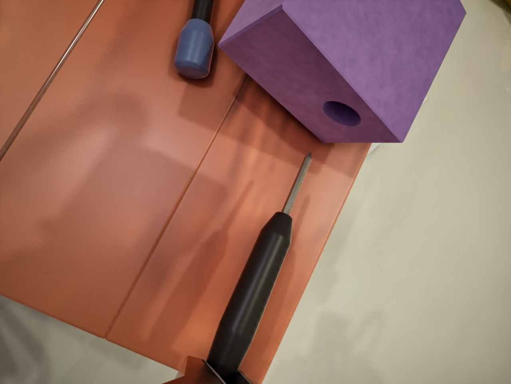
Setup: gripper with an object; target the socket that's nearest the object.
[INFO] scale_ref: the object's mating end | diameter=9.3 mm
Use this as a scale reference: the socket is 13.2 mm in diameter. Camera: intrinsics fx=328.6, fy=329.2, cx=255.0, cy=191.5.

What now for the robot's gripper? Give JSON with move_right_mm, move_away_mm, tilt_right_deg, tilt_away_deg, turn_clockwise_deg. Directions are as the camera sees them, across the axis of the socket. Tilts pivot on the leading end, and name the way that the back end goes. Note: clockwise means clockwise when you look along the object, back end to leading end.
{"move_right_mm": 2.8, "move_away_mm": 1.0, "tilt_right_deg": -5, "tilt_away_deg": 10, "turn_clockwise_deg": 0}
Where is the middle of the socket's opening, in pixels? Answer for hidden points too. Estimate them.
(341, 114)
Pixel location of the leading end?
(311, 151)
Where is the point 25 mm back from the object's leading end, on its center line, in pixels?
(280, 223)
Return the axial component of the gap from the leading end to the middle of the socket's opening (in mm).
16.0 mm
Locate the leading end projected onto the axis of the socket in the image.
(318, 156)
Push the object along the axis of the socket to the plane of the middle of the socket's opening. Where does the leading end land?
(334, 108)
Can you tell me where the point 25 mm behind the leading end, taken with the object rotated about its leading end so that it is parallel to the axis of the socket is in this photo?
(272, 222)
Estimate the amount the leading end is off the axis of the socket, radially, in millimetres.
3.0 mm
